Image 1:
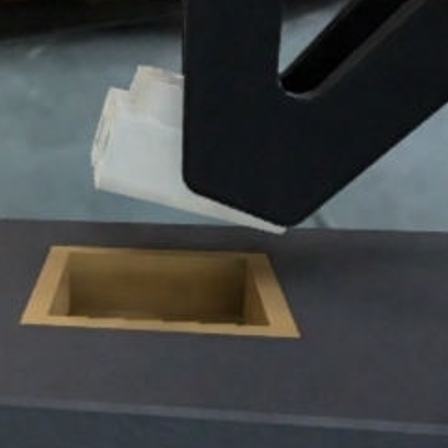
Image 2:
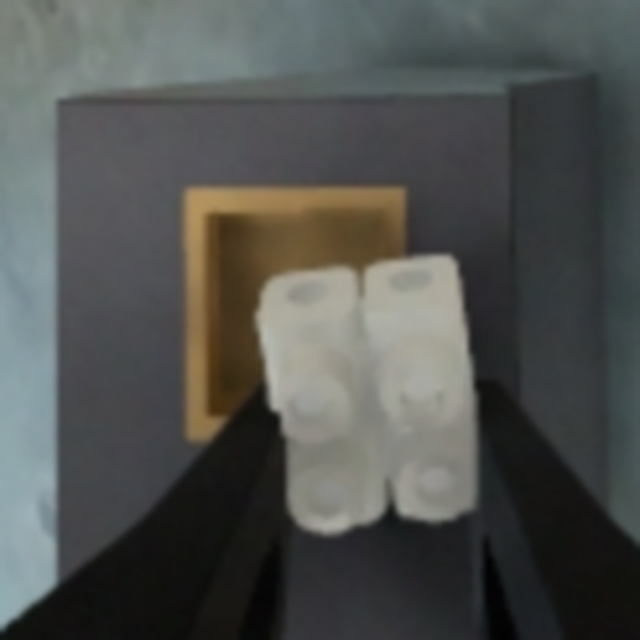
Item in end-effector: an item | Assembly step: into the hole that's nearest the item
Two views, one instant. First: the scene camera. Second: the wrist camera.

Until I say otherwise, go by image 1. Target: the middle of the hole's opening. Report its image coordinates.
x=156, y=284
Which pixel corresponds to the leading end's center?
x=177, y=192
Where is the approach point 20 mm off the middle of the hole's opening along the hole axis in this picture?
x=161, y=128
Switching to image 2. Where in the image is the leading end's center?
x=376, y=360
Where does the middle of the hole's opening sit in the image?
x=295, y=313
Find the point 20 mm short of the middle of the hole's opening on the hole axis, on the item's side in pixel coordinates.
x=273, y=370
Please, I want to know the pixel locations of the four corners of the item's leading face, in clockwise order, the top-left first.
x=268, y=276, x=453, y=253, x=479, y=441, x=302, y=462
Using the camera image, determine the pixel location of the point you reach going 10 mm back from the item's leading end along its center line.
x=374, y=418
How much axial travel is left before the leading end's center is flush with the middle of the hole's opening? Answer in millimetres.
9.5 mm
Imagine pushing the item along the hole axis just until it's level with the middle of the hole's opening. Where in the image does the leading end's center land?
x=378, y=334
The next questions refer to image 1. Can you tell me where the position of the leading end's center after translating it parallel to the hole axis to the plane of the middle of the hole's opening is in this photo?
x=175, y=258
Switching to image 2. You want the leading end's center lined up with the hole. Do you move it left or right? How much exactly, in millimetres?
Left, 10.4 mm
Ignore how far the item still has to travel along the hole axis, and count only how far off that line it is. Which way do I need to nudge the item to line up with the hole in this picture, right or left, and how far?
Left, 10.4 mm
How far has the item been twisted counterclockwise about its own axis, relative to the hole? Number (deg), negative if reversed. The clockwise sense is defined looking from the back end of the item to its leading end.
7.1
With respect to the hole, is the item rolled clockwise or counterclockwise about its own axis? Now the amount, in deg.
Counterclockwise, 7.1 degrees
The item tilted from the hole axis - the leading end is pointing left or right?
Left
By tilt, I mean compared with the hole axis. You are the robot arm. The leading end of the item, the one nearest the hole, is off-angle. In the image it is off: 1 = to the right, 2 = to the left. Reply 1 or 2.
2
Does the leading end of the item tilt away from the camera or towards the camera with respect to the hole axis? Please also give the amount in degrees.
Towards, 14.5 degrees
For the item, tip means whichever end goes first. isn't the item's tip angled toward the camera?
yes
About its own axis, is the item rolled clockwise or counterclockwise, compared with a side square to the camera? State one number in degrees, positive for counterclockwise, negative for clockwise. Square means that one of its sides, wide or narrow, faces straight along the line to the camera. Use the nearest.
9.7
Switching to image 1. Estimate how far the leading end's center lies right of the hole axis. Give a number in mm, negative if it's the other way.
2.3
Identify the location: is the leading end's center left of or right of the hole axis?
Right
